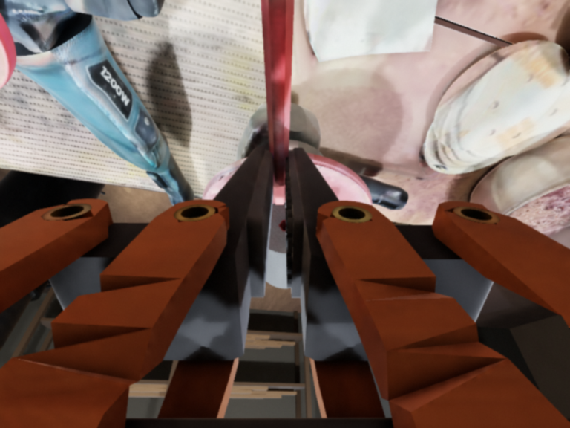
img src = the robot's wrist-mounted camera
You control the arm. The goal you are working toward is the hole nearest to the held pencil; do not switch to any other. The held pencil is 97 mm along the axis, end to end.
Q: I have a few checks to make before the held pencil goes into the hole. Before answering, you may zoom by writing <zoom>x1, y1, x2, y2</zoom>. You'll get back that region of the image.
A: <zoom>230, 110, 380, 260</zoom>
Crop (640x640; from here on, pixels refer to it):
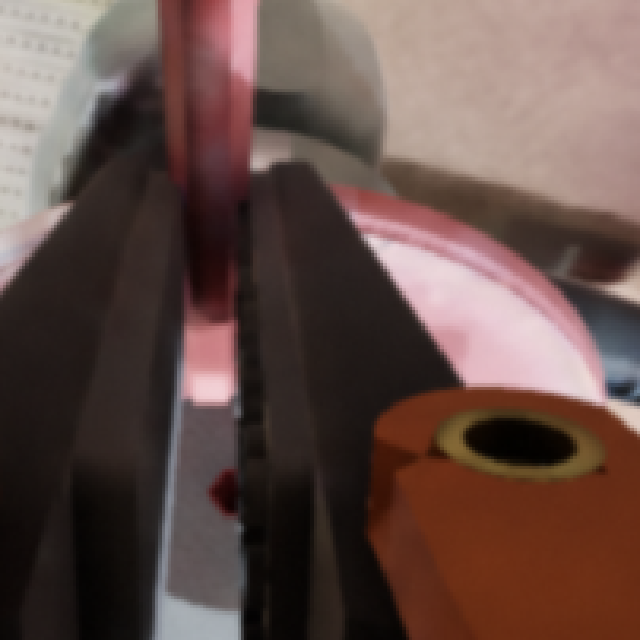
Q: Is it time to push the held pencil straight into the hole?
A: No. Swing the held pencil's tail end 9 deg away from the camera, pivoting on its leading end. Move the held pencil 4 mm right and 7 mm away from the camera. Then slide it straight in.
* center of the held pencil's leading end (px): (211, 379)
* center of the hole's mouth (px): (241, 492)
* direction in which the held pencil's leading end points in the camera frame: [-0.01, 0.48, 0.88]
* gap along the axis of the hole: 33 mm
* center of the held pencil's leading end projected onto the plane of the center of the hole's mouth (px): (210, 534)
